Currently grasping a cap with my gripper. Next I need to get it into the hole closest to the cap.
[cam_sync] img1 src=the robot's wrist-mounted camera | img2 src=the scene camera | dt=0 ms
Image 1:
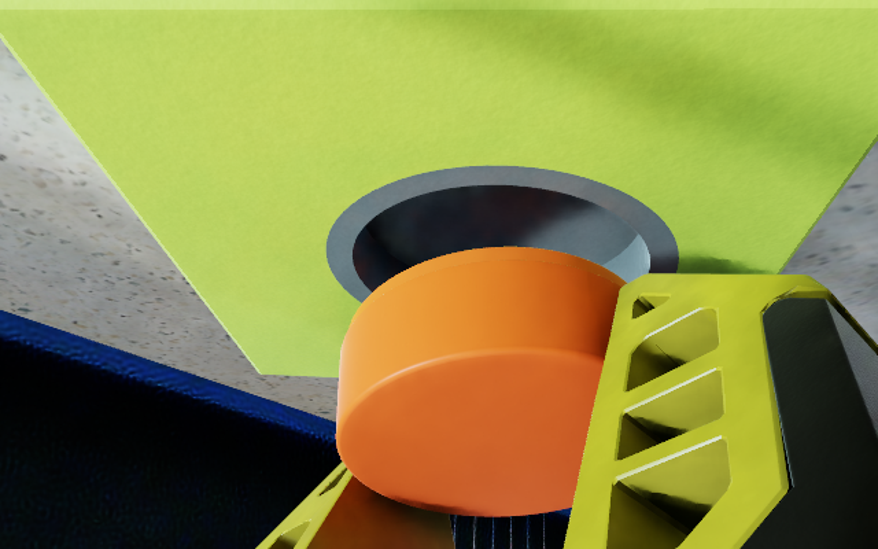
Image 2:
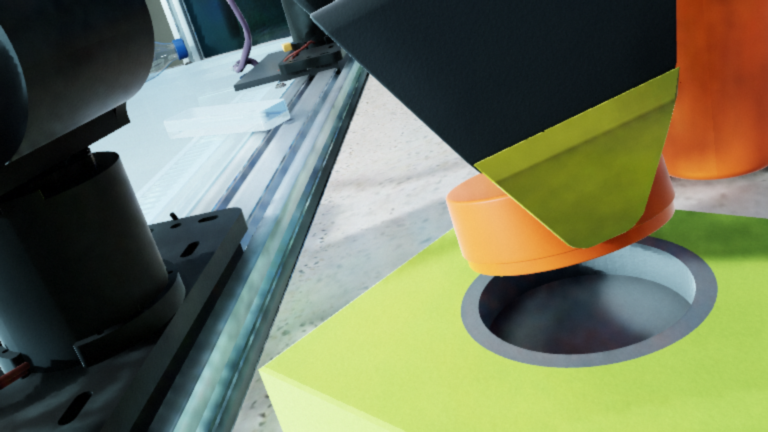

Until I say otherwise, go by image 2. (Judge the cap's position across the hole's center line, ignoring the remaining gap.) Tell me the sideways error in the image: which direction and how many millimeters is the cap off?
Left, 1.0 mm
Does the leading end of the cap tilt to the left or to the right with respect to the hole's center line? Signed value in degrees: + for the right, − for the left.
7
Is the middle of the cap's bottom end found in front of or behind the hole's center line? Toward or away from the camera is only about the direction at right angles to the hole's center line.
Behind
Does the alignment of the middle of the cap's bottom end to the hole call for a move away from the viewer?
No
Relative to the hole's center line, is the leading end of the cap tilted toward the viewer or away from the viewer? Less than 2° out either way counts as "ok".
Toward
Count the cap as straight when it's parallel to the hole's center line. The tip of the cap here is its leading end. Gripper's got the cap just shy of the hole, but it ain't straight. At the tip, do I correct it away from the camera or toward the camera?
Away
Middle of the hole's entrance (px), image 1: [498, 271]
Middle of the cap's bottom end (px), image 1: [497, 349]
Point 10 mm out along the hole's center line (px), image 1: [496, 322]
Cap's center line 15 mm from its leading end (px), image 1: [503, 430]
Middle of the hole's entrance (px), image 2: [581, 290]
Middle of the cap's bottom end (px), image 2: [567, 234]
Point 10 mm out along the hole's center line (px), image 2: [575, 255]
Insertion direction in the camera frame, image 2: [0.25, 0.89, 0.38]
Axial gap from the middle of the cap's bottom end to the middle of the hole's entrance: 15.6 mm
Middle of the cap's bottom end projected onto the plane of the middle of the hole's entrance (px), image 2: [577, 289]
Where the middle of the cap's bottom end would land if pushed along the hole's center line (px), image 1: [500, 267]
